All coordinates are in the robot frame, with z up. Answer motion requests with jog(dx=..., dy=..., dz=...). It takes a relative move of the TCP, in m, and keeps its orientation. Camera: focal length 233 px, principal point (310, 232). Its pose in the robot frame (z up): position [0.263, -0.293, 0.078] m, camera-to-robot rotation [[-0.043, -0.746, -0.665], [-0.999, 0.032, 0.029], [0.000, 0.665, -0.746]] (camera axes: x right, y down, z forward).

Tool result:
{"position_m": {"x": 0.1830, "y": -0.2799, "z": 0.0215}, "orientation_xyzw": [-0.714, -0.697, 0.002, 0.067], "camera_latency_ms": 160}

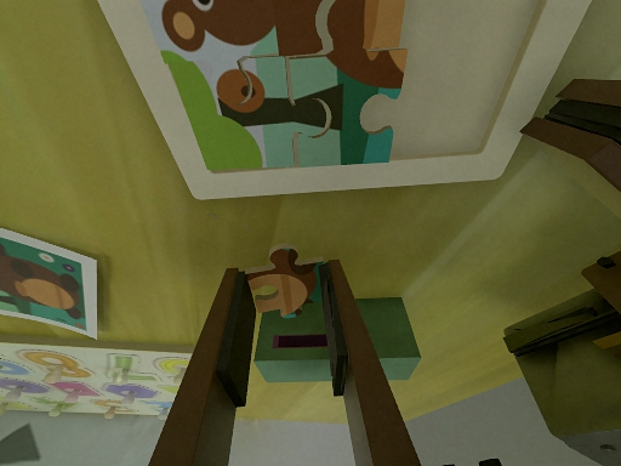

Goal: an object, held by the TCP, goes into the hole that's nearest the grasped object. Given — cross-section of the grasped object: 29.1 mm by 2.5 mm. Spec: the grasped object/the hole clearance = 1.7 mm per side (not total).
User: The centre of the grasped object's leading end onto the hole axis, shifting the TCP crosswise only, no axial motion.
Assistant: jog(dx=0.0003, dy=-0.0072, dz=0.0052)
